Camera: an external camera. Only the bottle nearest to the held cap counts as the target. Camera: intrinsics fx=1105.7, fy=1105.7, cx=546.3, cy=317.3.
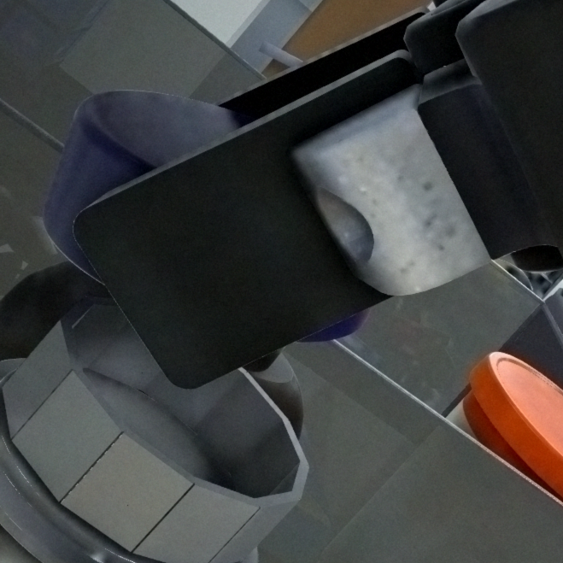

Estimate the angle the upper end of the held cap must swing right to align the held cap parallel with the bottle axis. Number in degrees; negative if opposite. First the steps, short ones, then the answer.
Lower end at (214, 260)
10 mm back along its center line: (239, 188)
If it were straight, that would be at (265, 201)
The difference has a component of 27.9 px left
At about 8.49 px/mm, that's 27.9 / 8.49 = 3.3 mm
Its upper end leans asin(3.3 / 10) = 19° that way, so its lower end points right
So: 19
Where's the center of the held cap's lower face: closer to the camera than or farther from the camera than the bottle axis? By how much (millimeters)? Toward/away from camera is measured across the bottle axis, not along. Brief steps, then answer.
Lower end at (214, 260), bottle at (193, 397)
Gap along the axis ≈ 10.5 mm
Pushed straight on, it lands at (161, 321)
Its miss has a component of 39.7 px farther from the camera
Scale that way ≈ 3.36 px/mm
Offset = 39.7 / 3.36 = 11.8 mm
So: 11.8 mm farther
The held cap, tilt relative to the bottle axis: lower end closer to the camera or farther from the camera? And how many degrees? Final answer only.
5 degrees farther
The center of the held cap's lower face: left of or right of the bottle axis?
Left
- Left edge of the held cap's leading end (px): (56, 196)
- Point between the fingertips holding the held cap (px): (172, 240)
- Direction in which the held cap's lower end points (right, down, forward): [-0.40, 0.86, 0.31]
